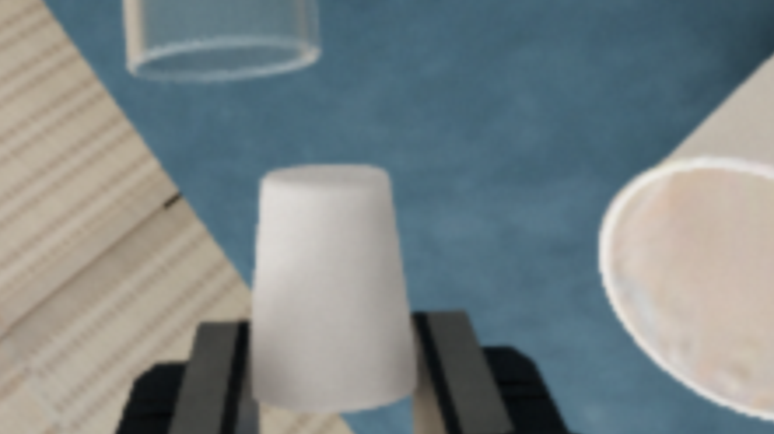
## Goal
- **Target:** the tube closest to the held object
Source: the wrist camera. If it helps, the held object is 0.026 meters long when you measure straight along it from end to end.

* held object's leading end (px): (325,172)
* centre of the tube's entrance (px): (225,65)
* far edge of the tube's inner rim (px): (229,79)
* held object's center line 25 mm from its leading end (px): (332,377)
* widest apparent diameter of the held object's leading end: 128 px
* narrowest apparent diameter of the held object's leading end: 19 px
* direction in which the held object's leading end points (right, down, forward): [-0.03, -1.00, -0.08]
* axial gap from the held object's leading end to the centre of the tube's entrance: 11 mm
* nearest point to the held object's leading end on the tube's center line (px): (233,169)
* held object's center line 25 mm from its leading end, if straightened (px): (344,385)
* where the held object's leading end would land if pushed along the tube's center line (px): (316,79)

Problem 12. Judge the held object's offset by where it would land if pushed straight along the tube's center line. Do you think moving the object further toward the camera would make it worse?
No

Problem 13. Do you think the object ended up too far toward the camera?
No

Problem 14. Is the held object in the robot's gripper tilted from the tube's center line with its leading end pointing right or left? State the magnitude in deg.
right, 3°

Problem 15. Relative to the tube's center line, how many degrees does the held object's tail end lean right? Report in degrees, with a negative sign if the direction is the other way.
-3

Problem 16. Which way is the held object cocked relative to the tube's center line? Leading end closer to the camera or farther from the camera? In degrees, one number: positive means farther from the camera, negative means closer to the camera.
-13

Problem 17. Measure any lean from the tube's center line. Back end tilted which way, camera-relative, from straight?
Away from the camera.
